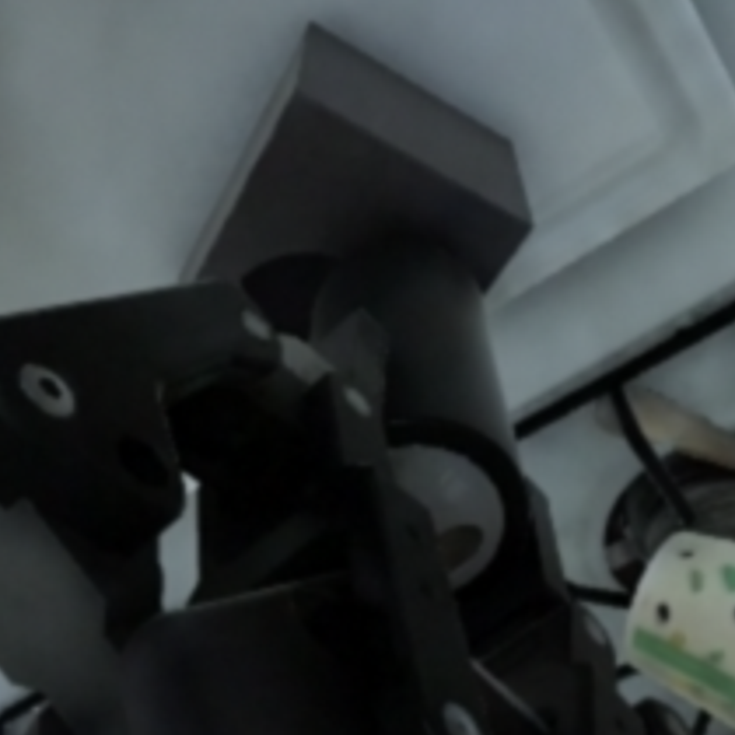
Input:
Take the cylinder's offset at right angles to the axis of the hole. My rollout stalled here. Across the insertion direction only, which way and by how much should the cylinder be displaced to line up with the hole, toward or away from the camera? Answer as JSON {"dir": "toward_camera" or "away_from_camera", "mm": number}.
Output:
{"dir": "away_from_camera", "mm": 9}
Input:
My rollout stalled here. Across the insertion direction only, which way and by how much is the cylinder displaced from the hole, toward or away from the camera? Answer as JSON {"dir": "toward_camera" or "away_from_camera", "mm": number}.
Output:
{"dir": "toward_camera", "mm": 9}
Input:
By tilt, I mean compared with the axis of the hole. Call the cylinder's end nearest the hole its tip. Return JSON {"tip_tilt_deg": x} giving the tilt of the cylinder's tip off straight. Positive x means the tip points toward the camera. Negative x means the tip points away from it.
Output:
{"tip_tilt_deg": -8}
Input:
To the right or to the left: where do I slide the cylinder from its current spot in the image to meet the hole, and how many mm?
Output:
To the left, 21 mm
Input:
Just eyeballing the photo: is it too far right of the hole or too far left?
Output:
It's too far right.
